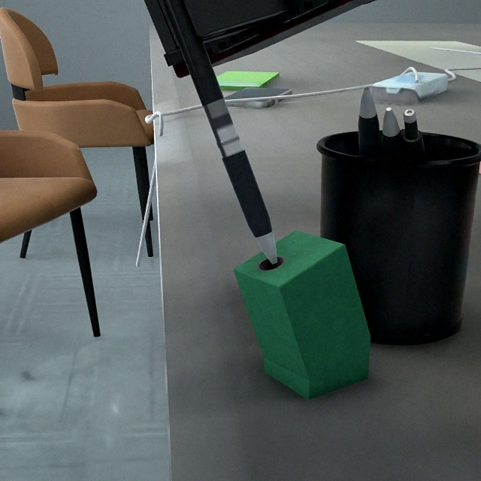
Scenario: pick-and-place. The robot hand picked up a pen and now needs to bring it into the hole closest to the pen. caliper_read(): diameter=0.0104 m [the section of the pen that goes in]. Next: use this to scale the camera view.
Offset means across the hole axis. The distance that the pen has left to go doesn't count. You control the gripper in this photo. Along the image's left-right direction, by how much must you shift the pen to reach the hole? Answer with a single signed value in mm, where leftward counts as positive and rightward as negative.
+1.6 mm
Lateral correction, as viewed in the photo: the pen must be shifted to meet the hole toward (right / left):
Left
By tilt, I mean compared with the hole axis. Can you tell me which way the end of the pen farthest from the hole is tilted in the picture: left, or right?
Left
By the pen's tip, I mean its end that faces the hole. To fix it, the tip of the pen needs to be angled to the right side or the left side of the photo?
It needs to be angled to the left side.
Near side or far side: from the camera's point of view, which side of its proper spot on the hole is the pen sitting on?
Near side
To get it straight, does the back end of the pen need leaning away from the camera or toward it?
Toward the camera
